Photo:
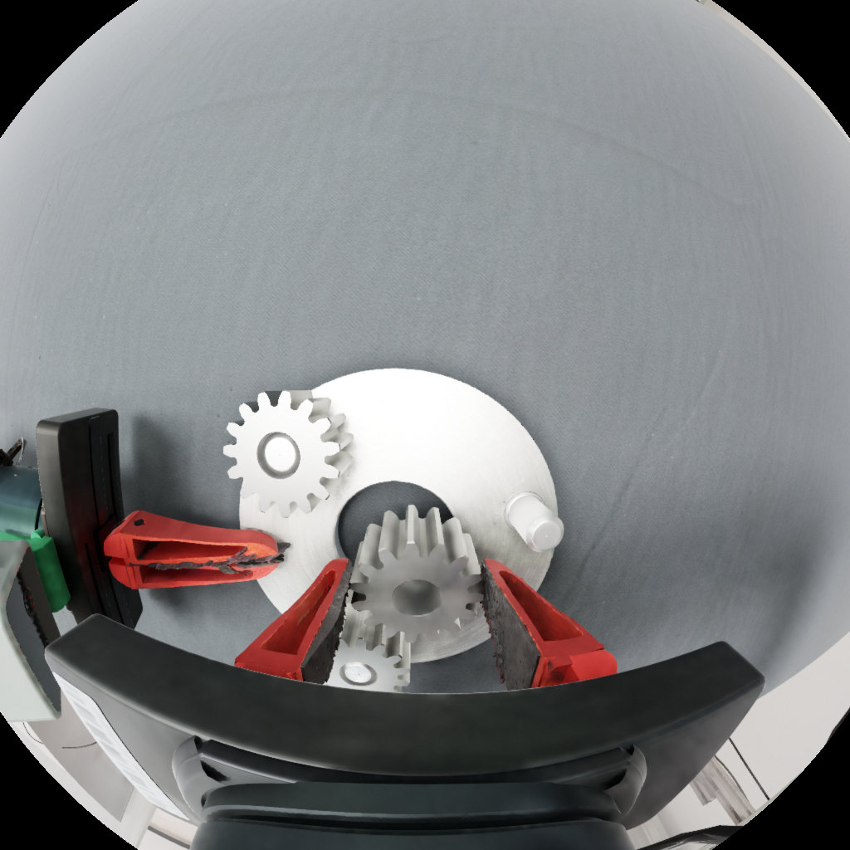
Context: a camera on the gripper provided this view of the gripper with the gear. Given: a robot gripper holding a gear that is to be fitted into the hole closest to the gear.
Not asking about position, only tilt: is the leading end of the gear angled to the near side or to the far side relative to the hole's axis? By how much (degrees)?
Near side, 6 degrees
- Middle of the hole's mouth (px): (395, 541)
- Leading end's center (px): (416, 555)
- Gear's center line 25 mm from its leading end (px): (417, 597)
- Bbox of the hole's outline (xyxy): [334, 482, 458, 593]
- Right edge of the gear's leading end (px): (472, 556)
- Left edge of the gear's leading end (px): (359, 552)
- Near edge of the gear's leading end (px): (418, 504)
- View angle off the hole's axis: 24 degrees
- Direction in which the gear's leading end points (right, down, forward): [-0.03, -0.21, 0.98]
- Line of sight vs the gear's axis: 33 degrees
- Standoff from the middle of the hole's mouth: 12.8 mm
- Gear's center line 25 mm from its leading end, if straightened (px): (417, 590)
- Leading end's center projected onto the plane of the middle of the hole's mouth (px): (415, 541)
